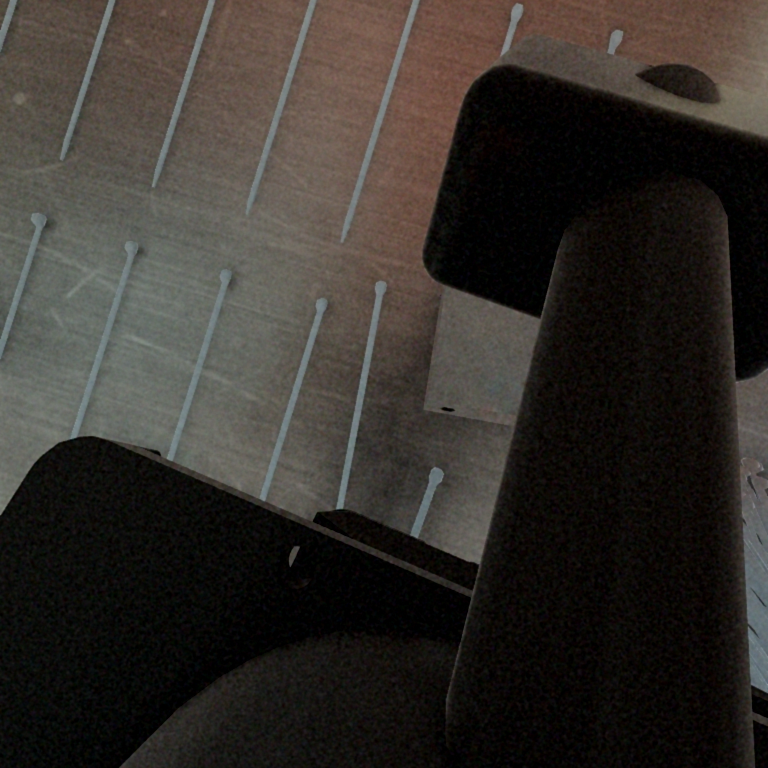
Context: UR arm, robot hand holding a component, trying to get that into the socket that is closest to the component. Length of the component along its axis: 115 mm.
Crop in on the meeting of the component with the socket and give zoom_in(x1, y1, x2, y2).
zoom_in(290, 330, 510, 550)
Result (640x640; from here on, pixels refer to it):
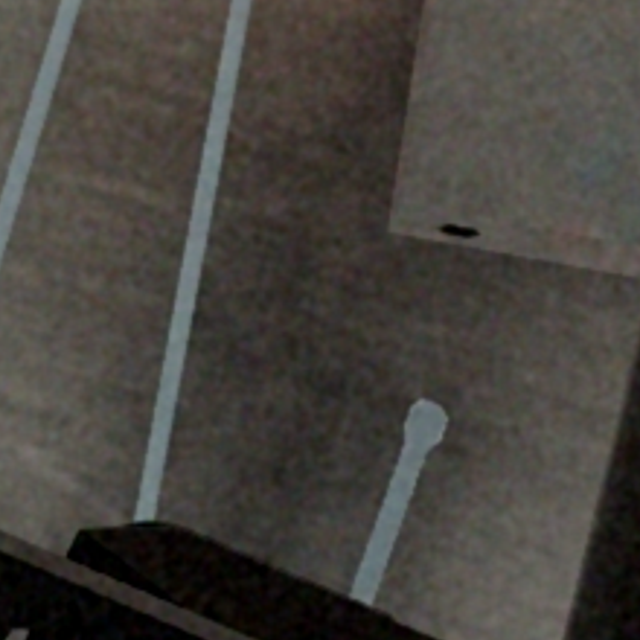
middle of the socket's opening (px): [458, 231]
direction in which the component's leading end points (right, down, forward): [0.37, -0.91, 0.21]
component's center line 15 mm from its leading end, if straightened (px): [415, 532]
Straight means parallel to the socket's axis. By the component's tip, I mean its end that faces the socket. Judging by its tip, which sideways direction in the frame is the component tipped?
Right
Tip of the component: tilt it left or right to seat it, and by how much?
Left by 12°
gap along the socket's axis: 19.9 mm
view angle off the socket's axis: 75 deg
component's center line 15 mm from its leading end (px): [389, 524]
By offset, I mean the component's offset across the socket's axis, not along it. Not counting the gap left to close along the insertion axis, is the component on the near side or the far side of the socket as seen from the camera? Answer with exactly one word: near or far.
far
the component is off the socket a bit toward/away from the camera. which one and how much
away, 5.9 mm
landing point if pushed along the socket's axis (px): [455, 243]
